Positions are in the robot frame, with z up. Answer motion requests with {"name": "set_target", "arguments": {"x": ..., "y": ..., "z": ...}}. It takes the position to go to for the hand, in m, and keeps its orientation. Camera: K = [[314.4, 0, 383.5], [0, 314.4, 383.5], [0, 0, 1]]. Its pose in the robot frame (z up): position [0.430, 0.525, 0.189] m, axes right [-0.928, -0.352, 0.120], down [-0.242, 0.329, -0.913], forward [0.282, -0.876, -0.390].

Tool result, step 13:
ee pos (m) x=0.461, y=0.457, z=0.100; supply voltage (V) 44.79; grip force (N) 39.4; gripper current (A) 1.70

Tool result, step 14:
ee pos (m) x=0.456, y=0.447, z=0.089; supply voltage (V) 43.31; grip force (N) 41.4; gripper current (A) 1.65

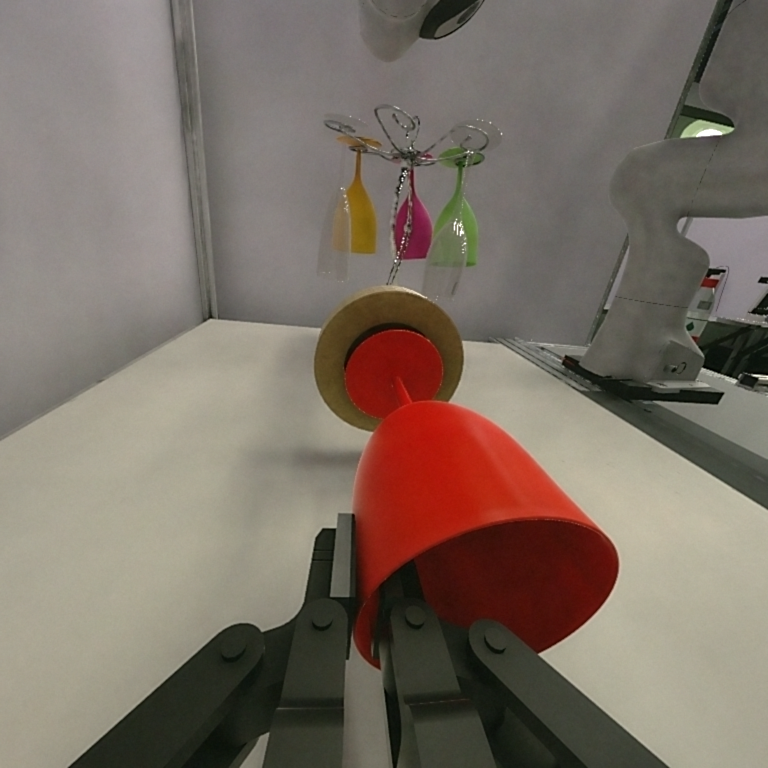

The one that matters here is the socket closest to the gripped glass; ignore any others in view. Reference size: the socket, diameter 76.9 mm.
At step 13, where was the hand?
x=0.461, y=0.457, z=0.100
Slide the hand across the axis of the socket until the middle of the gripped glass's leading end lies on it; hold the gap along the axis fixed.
{"name": "set_target", "arguments": {"x": 0.456, "y": 0.447, "z": 0.089}}
